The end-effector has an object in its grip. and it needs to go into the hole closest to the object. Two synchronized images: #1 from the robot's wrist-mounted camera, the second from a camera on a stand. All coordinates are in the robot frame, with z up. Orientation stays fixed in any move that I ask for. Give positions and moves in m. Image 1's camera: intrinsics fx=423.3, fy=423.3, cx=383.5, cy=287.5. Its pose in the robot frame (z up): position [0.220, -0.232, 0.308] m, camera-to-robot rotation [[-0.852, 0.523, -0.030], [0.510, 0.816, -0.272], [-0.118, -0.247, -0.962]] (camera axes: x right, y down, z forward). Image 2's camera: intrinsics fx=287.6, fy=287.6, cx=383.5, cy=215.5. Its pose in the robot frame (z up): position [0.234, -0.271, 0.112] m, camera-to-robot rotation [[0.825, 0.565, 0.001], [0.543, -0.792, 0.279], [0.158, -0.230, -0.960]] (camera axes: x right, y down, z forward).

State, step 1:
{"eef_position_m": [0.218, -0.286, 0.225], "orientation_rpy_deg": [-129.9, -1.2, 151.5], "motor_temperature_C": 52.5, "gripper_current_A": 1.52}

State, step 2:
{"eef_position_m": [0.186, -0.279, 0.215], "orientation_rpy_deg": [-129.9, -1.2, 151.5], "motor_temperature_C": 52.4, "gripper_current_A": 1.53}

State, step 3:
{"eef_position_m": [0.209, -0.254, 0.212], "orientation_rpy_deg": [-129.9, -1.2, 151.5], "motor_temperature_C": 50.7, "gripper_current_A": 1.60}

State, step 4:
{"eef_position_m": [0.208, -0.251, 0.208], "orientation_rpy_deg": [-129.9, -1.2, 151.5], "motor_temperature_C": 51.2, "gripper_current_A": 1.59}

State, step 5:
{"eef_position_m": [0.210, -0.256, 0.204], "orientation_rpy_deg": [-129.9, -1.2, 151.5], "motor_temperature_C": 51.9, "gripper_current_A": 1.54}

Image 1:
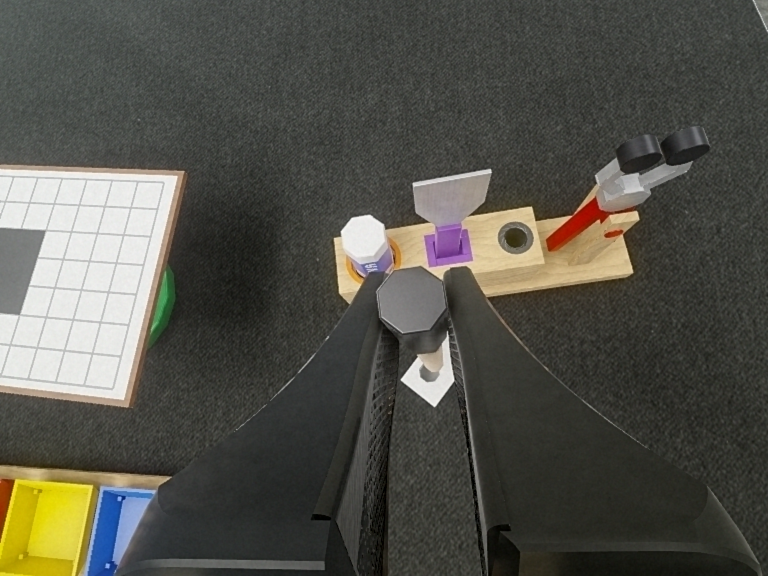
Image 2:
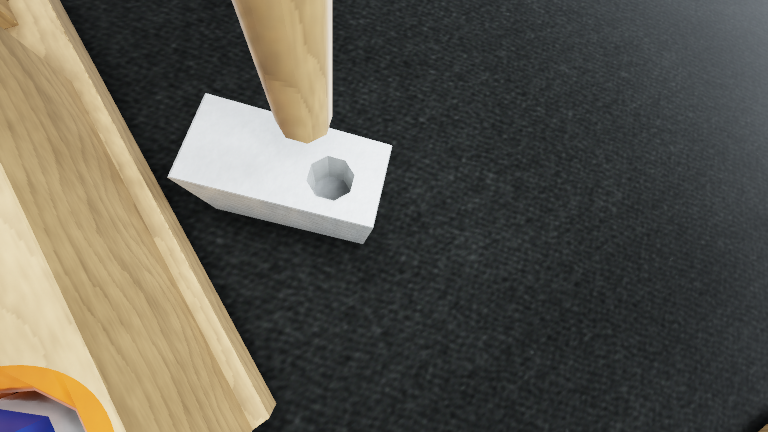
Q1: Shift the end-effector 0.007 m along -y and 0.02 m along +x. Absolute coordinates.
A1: [0.230, -0.263, 0.204]
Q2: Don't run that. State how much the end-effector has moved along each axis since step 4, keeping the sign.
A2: [0.002, -0.005, -0.004]
